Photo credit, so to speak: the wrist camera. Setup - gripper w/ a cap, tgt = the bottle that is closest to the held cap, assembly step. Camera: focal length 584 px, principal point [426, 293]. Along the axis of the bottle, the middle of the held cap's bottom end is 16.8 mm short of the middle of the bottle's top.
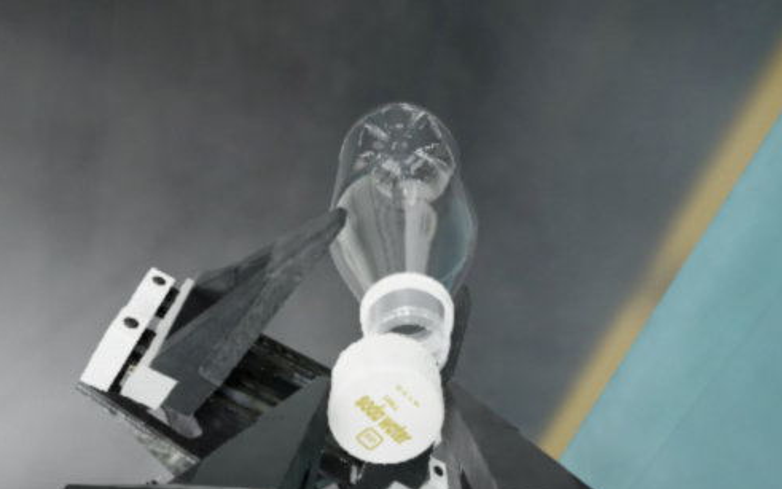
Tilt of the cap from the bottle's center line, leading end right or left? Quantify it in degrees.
Left, 1 degree

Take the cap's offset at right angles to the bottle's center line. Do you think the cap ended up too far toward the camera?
Yes

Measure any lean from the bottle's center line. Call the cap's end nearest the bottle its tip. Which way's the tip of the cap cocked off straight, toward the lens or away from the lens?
Away

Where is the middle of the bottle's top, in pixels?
[409, 353]

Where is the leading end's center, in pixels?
[386, 380]

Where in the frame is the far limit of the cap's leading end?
[387, 426]

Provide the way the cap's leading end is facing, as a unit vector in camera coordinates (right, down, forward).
[-0.07, -0.38, 0.92]

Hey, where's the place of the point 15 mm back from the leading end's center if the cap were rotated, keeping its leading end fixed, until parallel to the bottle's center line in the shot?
[386, 418]

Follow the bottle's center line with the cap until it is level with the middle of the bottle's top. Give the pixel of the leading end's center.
[386, 344]

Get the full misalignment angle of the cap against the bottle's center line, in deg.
9 degrees
